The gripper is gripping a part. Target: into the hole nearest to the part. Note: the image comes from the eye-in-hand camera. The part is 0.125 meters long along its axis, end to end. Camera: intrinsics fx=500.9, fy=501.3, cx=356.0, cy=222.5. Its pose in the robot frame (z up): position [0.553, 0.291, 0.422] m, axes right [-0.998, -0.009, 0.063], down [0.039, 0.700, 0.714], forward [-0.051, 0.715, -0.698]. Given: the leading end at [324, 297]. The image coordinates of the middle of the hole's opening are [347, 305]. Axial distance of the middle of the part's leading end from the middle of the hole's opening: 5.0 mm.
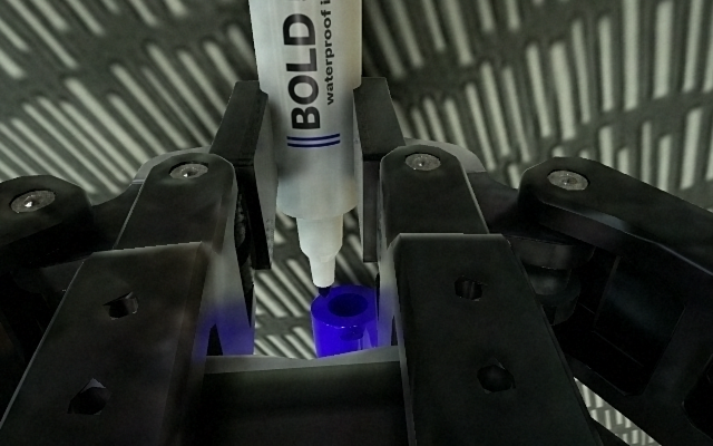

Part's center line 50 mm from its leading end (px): [315, 160]
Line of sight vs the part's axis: 39 deg
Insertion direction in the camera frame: [-0.01, 0.73, 0.68]
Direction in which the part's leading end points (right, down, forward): [0.00, 0.73, 0.68]
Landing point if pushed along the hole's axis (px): [325, 308]
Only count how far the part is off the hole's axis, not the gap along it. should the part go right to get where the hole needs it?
yes
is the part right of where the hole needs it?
no
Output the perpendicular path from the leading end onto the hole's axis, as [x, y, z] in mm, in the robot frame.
[-6.8, 0.0, -0.7]
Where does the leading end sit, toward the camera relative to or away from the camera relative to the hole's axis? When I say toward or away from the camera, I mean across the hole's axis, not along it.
Toward
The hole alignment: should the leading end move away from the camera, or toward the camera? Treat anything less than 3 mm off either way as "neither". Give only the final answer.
neither
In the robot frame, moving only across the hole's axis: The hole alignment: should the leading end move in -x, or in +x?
-x
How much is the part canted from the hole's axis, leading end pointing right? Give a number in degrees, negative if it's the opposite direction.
0
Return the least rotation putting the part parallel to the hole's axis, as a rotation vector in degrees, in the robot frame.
[0, 0, 0]
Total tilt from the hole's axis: 0 deg
